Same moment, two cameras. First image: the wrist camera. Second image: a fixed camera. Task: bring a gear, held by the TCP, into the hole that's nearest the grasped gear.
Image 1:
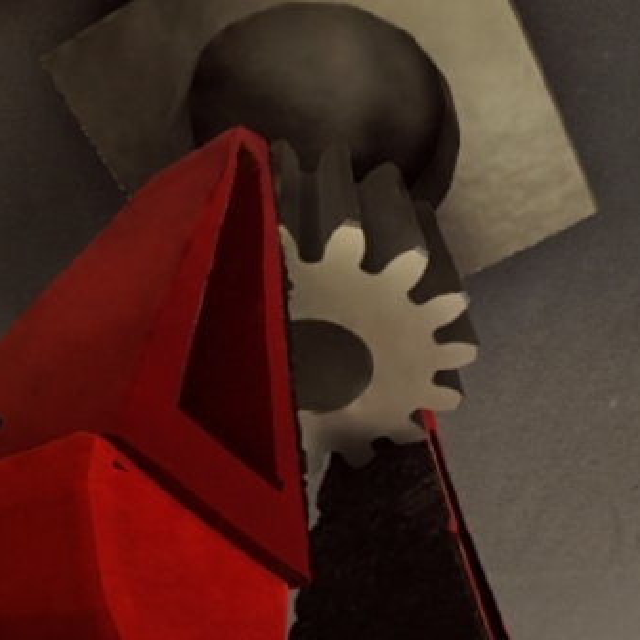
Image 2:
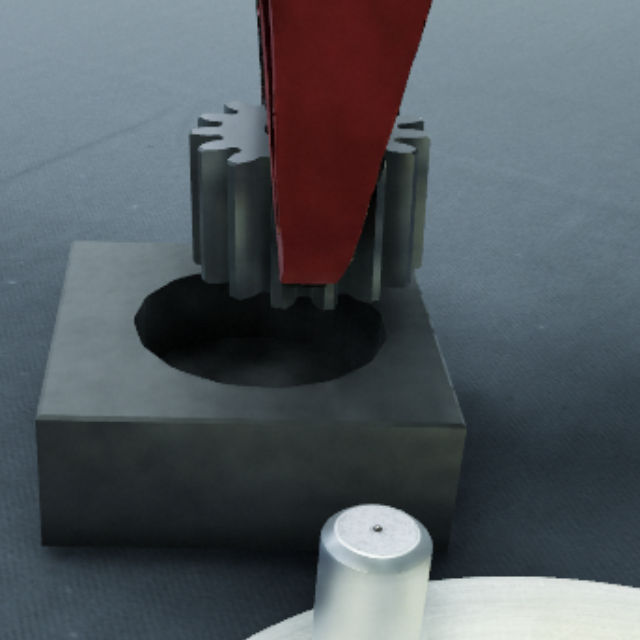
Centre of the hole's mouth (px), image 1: (312, 147)
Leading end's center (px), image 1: (306, 263)
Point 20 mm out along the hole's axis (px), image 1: (307, 208)
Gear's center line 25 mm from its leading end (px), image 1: (308, 366)
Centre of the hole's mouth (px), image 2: (260, 322)
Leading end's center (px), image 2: (306, 260)
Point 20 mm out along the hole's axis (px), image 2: (265, 219)
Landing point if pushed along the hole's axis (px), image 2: (305, 286)
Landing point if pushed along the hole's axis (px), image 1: (307, 246)
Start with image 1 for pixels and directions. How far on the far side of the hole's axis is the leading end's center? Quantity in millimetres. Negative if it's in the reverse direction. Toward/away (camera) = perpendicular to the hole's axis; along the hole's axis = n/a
17.4
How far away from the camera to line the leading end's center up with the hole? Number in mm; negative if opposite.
-17.4
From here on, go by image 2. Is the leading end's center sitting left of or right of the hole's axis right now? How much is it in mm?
Right, 7.7 mm
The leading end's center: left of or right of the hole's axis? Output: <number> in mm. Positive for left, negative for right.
-7.7
